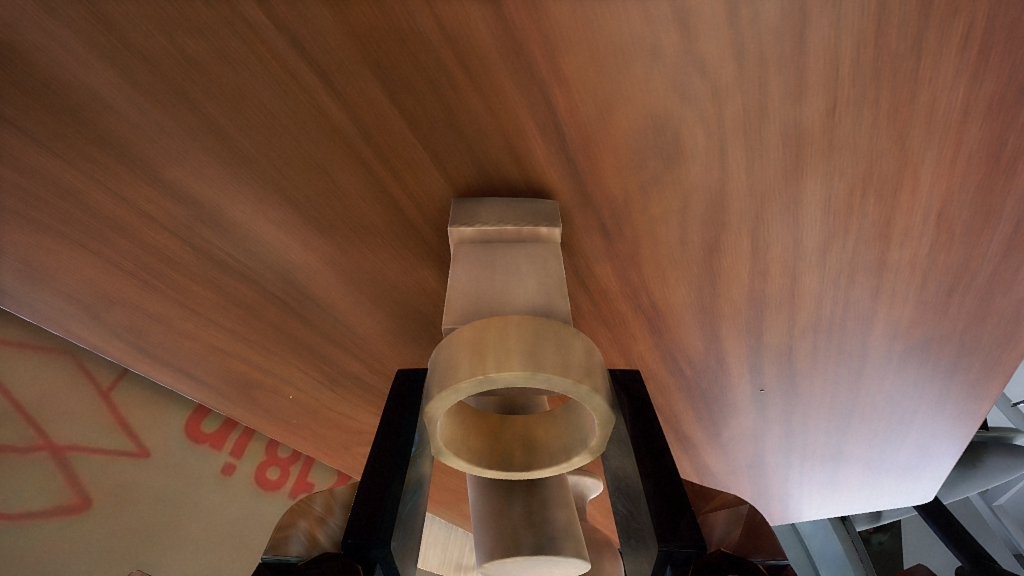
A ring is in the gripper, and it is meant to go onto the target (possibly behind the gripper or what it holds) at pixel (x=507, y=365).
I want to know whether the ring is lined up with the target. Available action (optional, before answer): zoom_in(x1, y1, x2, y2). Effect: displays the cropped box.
zoom_in(340, 220, 640, 520)
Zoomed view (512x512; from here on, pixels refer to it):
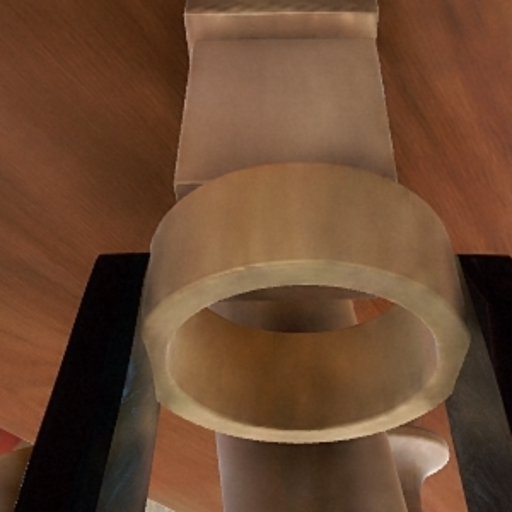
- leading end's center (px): (300, 264)
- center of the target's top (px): (286, 248)
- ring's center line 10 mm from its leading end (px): (301, 329)
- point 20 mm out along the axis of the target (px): (288, 390)
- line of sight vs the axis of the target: 56°
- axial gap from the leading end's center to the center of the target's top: 2.5 mm
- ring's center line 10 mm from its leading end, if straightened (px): (302, 332)
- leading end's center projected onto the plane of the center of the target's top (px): (300, 248)
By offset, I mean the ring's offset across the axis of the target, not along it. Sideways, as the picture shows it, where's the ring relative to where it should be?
Too far right
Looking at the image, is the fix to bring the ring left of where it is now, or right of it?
The fix is to bring it left.
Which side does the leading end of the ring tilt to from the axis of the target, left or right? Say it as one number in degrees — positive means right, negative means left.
0
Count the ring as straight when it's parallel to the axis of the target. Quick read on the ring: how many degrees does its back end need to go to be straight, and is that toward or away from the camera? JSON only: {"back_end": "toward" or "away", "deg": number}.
{"back_end": "away", "deg": 4}
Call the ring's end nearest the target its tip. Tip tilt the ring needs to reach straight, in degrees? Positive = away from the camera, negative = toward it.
-4°
